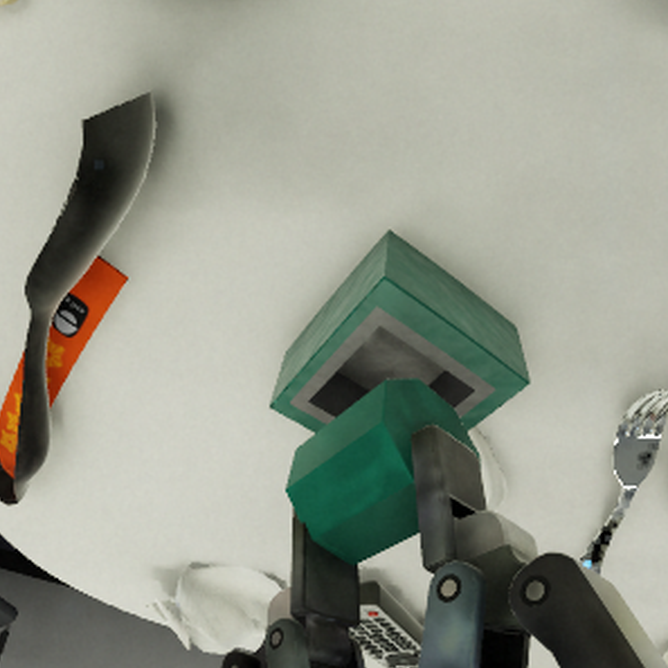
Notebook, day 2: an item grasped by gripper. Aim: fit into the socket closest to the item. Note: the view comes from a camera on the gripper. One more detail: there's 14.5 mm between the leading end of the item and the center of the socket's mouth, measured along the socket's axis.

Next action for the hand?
Turn the item 6.3 degrees counterclockwise, as seen from its back end. Then guide it straight in.

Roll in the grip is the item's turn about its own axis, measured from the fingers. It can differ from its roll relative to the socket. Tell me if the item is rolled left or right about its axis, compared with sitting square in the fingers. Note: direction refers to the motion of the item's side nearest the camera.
left
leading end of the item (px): [389, 426]
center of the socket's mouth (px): [390, 396]
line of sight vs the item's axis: 43.6 degrees
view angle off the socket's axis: 42.0 degrees
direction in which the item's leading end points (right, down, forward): [0.09, -0.69, 0.72]
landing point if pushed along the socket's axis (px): [391, 395]
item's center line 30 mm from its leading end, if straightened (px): [384, 504]
